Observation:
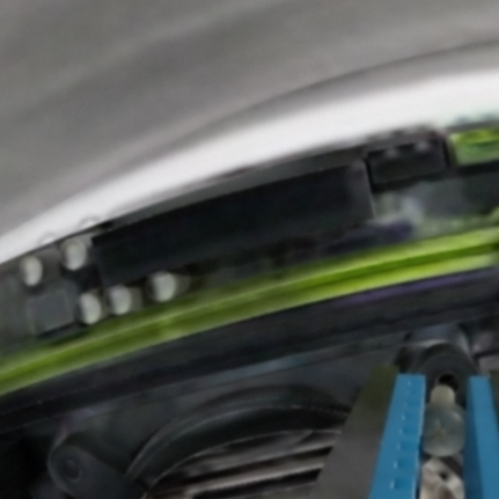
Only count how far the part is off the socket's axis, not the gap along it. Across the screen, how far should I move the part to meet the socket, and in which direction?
1.5 mm to the right
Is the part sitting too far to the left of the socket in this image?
Yes
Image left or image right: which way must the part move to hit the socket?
Image right
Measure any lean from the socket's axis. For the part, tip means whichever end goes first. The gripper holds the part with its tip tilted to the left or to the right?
The tip is tilted to the right.
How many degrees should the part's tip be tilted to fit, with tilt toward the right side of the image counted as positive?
-7°
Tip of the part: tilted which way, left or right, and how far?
7° to the right
